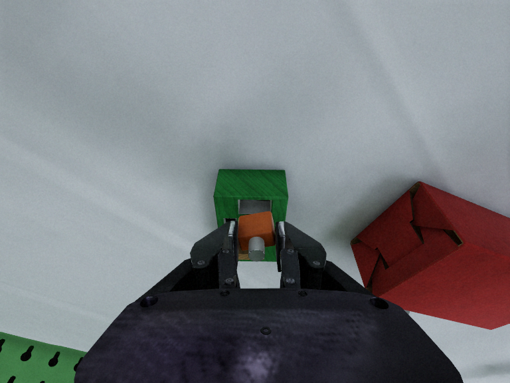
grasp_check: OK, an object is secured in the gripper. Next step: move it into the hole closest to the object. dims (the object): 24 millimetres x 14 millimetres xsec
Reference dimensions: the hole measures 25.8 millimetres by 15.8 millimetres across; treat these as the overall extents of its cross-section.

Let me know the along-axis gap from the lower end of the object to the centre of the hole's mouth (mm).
15.9
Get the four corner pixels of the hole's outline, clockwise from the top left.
(237, 200), (272, 200), (271, 215), (238, 214)
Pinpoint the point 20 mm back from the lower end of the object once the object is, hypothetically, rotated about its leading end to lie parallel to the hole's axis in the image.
(256, 242)
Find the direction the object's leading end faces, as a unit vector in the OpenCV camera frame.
[0.00, -0.50, 0.87]
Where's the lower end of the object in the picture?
(256, 219)
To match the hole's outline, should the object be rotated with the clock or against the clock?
with
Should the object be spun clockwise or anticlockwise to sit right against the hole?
clockwise
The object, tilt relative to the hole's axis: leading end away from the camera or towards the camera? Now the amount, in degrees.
12 degrees away
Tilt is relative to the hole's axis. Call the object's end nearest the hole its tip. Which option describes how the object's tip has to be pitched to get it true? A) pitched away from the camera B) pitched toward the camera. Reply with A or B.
B
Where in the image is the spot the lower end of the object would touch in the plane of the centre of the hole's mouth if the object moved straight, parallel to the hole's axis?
(256, 204)
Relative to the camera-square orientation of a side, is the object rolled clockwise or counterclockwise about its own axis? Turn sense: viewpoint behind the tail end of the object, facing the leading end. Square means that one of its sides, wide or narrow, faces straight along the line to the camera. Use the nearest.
counterclockwise
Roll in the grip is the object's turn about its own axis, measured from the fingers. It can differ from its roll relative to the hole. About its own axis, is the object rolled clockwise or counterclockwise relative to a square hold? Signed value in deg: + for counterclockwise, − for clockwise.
+12
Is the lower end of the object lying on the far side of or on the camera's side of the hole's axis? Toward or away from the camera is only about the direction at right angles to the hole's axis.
camera's side
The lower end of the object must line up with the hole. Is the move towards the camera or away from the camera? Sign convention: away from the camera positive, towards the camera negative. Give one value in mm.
+4.0
